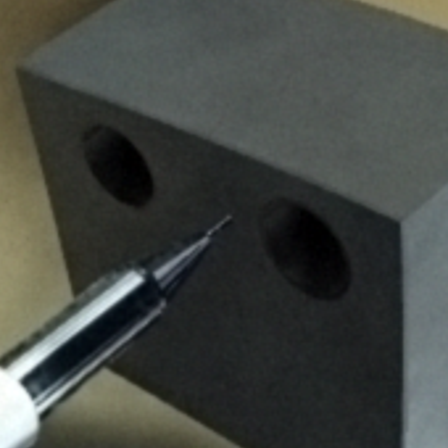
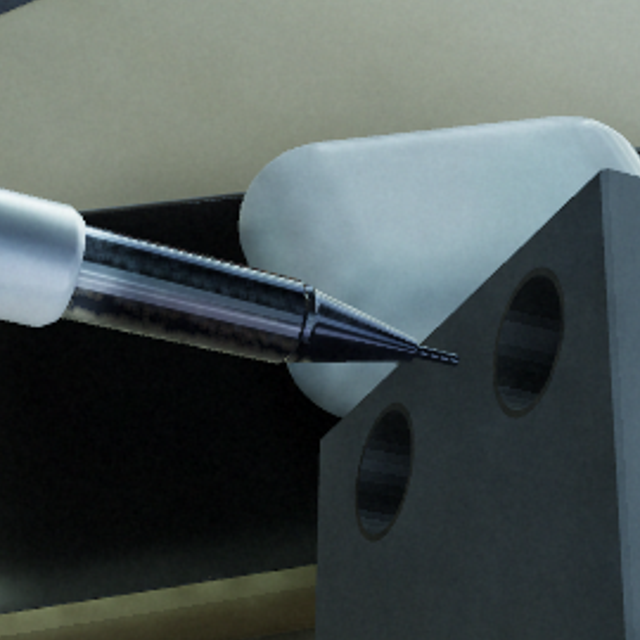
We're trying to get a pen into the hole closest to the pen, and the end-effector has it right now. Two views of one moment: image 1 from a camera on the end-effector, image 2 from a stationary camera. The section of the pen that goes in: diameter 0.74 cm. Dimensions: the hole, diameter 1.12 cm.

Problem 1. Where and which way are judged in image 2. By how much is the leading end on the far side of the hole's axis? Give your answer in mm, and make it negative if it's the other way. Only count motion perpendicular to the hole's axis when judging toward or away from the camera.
8.1

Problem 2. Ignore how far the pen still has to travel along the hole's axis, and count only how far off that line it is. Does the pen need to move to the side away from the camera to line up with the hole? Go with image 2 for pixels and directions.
No

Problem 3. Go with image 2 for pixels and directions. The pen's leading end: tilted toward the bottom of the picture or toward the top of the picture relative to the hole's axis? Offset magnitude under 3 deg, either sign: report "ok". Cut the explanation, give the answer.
ok

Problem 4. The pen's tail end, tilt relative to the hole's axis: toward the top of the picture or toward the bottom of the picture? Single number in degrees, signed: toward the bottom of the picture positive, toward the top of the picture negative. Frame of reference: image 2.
-1

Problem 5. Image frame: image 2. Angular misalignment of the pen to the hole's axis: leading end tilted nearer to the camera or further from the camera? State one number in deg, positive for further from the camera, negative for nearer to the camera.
1

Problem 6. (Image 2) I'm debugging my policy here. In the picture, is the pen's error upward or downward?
Downward

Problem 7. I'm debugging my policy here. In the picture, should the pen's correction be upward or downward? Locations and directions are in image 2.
Upward
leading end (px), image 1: [228, 219]
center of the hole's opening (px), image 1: [304, 249]
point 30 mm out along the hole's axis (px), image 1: [113, 408]
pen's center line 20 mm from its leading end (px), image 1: [107, 319]
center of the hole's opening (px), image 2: [528, 342]
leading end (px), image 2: [456, 360]
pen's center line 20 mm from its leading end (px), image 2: [236, 309]
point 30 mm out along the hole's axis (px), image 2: [180, 267]
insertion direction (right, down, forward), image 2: [0.85, 0.25, 0.47]
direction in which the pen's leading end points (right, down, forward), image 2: [0.83, 0.27, 0.48]
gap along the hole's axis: 2.4 mm
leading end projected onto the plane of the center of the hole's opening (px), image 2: [481, 365]
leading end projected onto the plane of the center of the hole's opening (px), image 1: [242, 209]

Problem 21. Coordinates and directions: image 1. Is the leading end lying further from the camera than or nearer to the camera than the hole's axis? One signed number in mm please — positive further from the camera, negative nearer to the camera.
4.2

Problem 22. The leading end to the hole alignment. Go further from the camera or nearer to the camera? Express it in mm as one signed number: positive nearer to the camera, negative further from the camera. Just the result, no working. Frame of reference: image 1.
4.2
